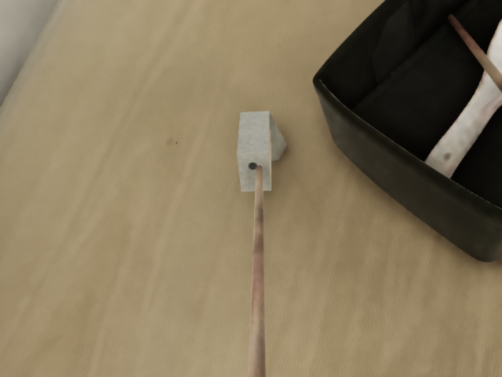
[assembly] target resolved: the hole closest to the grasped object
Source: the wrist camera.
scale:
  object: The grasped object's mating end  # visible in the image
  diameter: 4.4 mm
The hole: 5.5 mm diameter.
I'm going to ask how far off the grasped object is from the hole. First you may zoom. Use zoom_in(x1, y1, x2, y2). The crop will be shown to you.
zoom_in(210, 130, 310, 230)
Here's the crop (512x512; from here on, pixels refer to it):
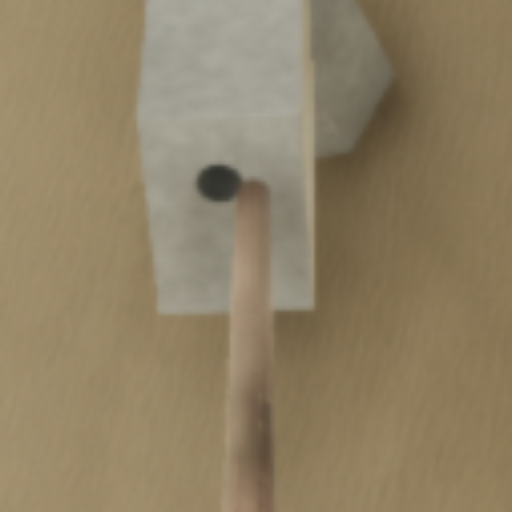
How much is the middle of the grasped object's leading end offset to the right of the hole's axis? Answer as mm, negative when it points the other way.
+3.9
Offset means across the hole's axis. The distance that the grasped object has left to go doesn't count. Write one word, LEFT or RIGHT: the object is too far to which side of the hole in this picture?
RIGHT
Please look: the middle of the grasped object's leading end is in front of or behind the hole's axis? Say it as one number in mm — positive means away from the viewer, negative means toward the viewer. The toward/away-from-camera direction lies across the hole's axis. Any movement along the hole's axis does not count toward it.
+0.4
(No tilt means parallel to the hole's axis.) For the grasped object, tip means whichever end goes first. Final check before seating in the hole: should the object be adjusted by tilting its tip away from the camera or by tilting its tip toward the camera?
It should be adjusted by tilting its tip 7° toward the camera.
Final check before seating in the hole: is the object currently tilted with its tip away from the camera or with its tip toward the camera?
It is tilted with its tip 7° away from the camera.
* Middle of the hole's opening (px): (219, 183)
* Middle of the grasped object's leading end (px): (253, 190)
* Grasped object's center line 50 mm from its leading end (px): (250, 450)
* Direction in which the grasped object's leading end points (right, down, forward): [0.02, -0.54, 0.84]
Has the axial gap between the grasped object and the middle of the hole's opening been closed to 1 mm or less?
Yes
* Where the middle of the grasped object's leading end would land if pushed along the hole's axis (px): (253, 187)
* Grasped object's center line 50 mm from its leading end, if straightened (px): (243, 500)
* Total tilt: 7°
